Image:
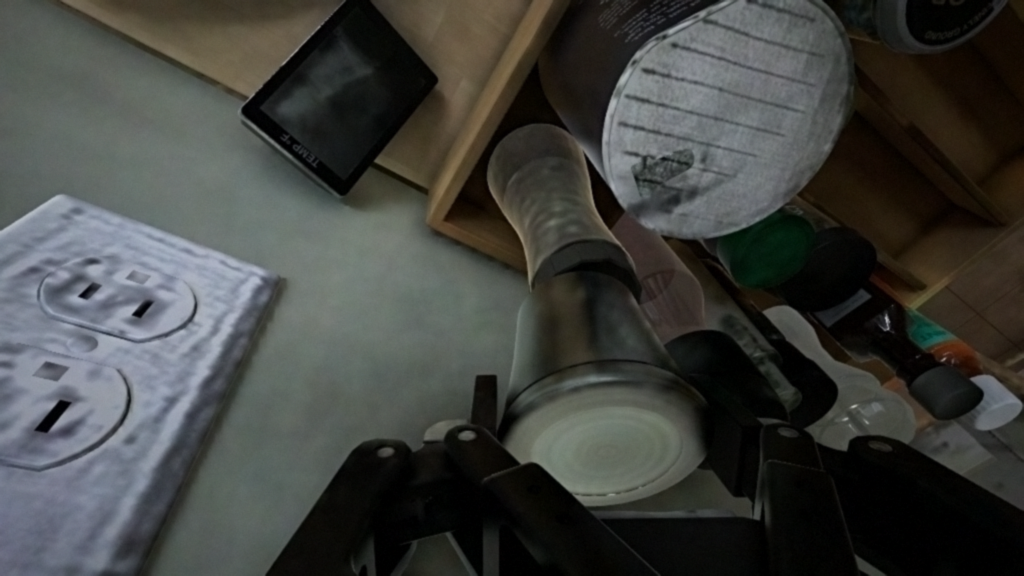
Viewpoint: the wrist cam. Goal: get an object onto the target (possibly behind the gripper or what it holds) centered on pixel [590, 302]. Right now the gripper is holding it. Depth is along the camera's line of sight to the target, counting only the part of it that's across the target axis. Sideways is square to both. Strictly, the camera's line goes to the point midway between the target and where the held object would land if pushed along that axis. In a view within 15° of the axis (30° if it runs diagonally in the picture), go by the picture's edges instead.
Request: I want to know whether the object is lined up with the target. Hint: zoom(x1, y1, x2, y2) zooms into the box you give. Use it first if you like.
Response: zoom(370, 260, 660, 550)
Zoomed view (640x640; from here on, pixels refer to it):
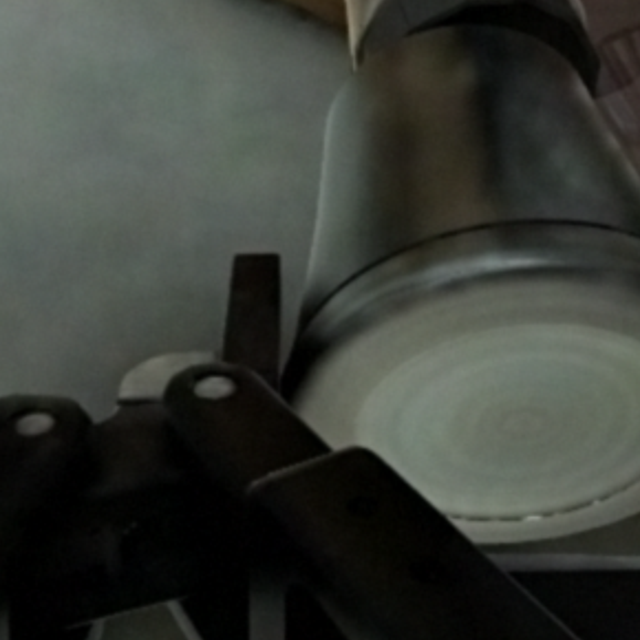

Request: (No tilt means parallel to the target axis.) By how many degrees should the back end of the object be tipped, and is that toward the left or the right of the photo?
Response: 5.3°, toward the right.

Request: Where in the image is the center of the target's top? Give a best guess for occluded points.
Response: [486, 93]

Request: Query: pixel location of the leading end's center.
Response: [457, 131]

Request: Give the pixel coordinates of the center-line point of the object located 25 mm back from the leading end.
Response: [478, 232]

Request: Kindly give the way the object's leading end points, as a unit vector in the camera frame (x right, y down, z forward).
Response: [-0.03, -0.60, 0.80]

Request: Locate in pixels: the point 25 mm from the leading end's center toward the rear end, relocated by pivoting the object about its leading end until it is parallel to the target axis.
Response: [492, 228]

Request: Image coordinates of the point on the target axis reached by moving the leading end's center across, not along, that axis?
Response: [498, 121]

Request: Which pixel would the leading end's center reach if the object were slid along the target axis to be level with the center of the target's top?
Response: [446, 103]
